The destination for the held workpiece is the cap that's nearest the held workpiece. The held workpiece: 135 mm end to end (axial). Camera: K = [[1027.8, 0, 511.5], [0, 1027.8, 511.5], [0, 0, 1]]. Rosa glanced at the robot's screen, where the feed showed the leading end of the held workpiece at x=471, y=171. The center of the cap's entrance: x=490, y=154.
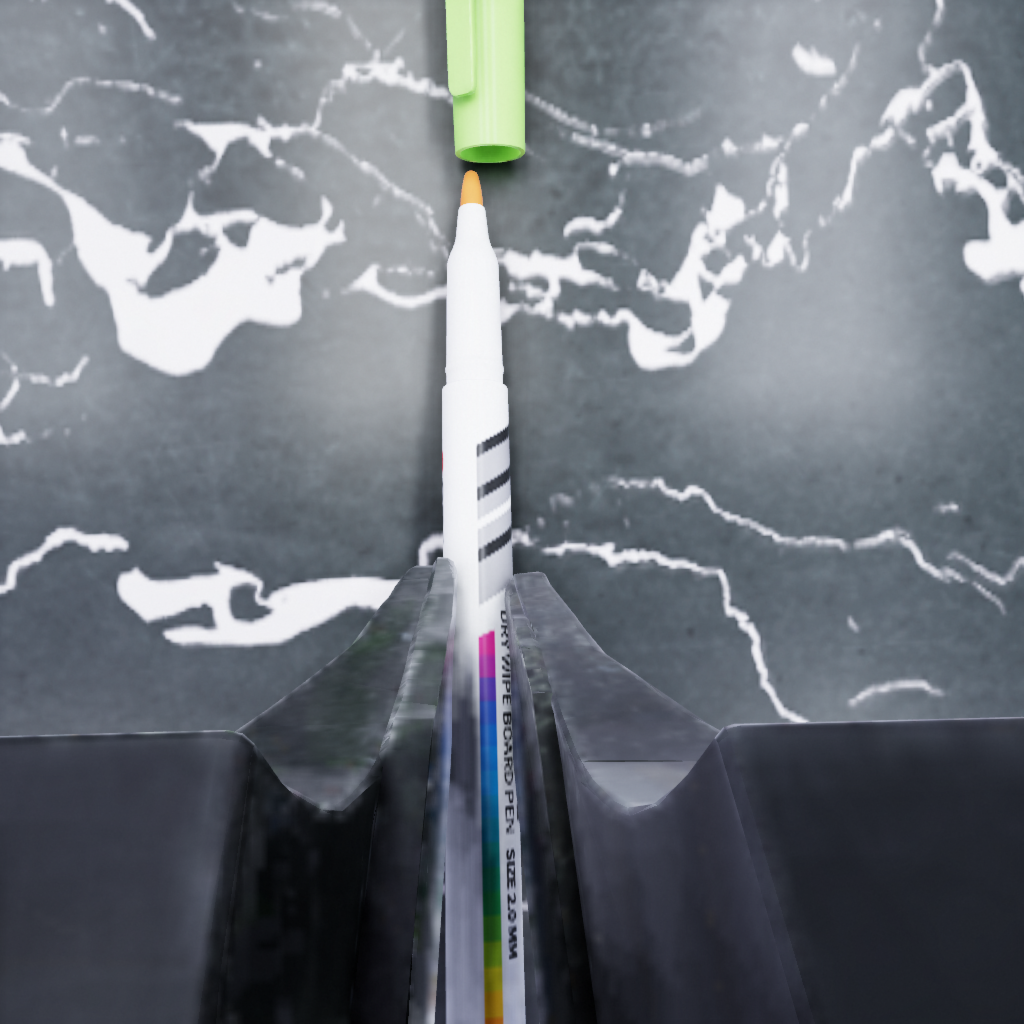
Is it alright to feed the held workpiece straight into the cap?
No. Swing the held workpiece's back end 16° farther from the camera, pivoting on its leading end. Move the held workpiece 3.1 mm right and 3.1 mm closer to the camera. Then push it straight in.

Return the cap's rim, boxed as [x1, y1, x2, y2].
[460, 145, 520, 162]

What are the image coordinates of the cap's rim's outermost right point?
x=520, y=153

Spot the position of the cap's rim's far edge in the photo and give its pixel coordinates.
x=490, y=162

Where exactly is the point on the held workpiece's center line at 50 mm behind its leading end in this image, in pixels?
x=476, y=480

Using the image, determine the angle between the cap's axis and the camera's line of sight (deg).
75°

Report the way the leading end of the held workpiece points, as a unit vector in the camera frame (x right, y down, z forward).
[-0.02, -0.98, 0.20]

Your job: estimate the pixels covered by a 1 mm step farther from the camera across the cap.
1.8

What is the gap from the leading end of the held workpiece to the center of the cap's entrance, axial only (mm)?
1.8 mm

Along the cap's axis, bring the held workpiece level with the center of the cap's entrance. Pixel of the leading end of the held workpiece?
x=470, y=159

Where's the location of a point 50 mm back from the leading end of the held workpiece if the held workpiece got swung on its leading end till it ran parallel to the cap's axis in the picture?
x=480, y=488
